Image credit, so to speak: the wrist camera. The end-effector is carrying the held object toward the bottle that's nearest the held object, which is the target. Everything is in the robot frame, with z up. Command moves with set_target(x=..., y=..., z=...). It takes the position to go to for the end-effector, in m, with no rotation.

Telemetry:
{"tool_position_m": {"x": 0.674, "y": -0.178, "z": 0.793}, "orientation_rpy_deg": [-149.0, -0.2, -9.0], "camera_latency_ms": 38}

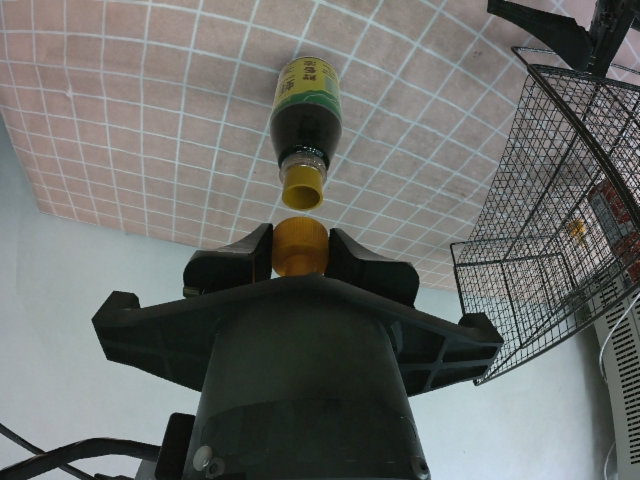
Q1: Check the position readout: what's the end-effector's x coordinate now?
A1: 0.674
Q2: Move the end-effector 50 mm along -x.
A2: set_target(x=0.624, y=-0.178, z=0.793)
